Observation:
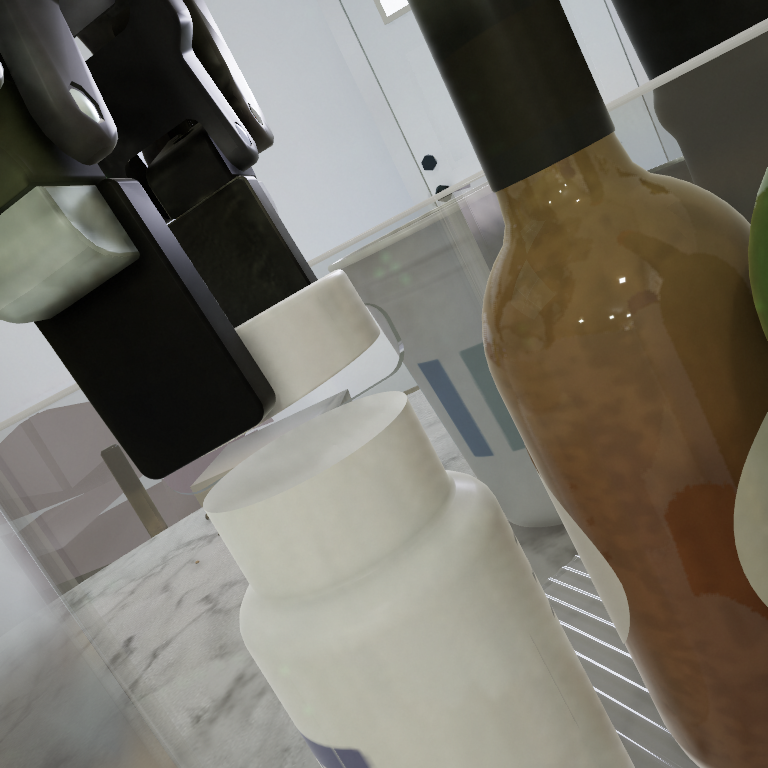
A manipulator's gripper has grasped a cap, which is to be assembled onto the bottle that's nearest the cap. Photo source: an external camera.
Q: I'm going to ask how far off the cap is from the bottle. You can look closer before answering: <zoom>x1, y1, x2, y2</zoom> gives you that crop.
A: <zoom>30, 200, 470, 640</zoom>
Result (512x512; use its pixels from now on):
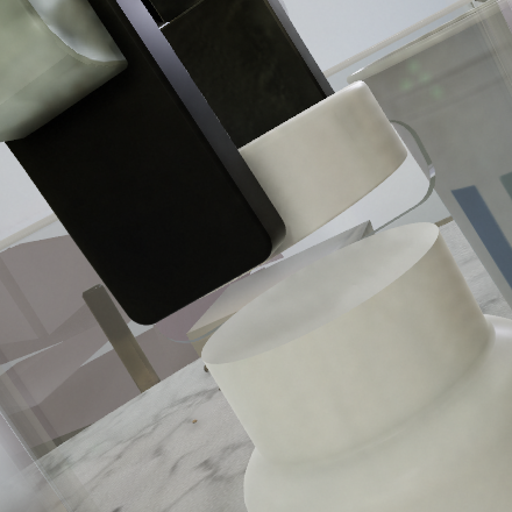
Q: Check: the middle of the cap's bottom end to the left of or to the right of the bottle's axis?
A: Left
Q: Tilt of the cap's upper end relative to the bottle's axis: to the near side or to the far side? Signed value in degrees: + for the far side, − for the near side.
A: 1
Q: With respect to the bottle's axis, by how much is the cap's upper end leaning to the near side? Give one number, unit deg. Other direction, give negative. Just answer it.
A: -1
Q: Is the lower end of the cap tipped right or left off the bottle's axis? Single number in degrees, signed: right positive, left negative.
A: 2
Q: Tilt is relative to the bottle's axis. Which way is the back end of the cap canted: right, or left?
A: It's canted left.
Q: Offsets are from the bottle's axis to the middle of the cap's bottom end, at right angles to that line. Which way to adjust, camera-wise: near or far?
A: Near.
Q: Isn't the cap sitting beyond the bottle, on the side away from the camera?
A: Yes
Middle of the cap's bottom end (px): (277, 232)
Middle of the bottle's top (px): (320, 286)
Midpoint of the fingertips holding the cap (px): (281, 235)
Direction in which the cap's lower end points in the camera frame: [0.50, 0.85, 0.18]
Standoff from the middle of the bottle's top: 10.3 mm
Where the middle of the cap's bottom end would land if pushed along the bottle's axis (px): (309, 289)
